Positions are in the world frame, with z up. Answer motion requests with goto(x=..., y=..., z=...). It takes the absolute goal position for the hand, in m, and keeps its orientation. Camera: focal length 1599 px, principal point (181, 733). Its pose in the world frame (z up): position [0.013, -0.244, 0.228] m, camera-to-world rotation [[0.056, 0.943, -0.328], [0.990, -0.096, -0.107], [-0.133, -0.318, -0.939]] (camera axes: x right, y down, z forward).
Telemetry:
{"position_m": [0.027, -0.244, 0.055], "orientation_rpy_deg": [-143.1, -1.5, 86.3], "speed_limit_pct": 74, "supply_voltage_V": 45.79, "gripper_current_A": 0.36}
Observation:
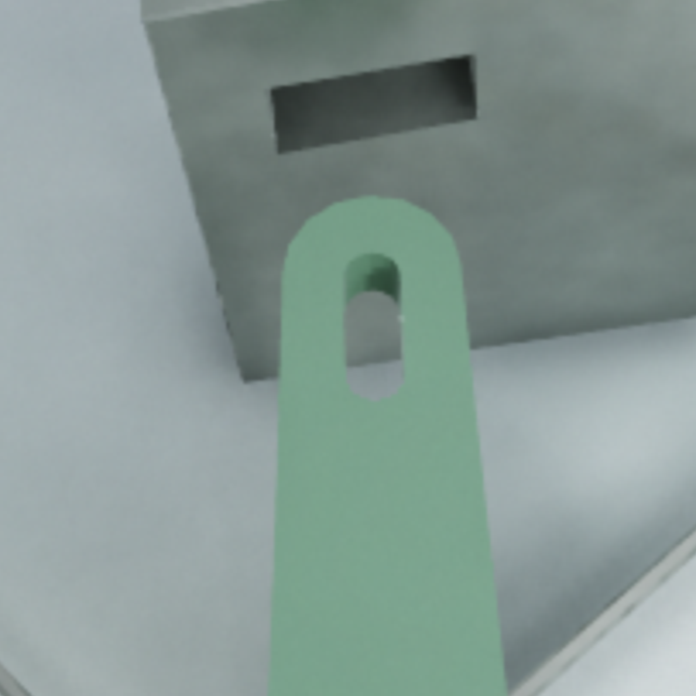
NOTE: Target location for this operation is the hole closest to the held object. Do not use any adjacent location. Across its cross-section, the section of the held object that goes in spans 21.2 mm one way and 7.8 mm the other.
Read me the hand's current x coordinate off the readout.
0.027 m

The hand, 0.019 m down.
goto(x=0.027, y=-0.244, z=0.036)
